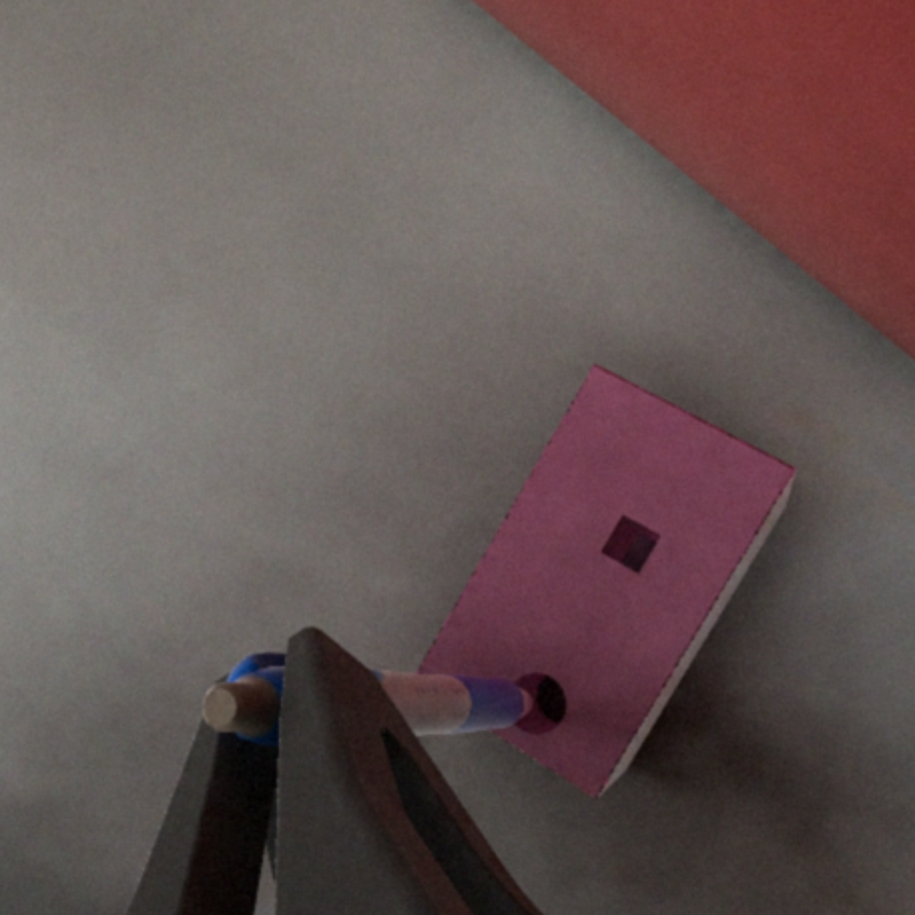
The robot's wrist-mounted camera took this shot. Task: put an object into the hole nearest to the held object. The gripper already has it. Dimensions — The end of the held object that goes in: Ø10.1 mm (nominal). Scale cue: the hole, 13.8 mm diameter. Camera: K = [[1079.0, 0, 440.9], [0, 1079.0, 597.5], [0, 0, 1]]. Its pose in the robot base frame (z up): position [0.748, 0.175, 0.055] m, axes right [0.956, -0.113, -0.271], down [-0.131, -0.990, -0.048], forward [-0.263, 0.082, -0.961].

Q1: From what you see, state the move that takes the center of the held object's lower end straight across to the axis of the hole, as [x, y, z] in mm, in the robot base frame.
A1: [2.1, -0.5, 0.0]
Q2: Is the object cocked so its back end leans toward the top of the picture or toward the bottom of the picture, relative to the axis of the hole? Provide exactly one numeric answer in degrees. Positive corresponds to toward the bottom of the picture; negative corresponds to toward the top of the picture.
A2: -3
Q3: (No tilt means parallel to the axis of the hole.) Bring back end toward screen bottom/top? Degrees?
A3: Toward screen bottom, 3°
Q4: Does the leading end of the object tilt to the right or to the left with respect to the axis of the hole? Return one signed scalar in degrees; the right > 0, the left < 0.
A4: 2
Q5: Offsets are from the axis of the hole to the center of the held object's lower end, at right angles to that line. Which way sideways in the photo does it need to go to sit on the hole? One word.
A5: right
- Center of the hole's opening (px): (535, 703)
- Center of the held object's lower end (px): (523, 702)
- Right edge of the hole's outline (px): (566, 704)
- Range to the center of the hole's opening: 24.6 cm
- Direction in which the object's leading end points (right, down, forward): [0.30, 0.09, 0.95]
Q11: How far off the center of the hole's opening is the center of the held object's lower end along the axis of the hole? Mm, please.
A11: Can't tell exactly from nearly end-on: probably 0 to 8 mm. A side view would settle it.
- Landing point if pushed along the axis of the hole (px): (526, 702)
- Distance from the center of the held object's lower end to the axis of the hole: 2.2 mm
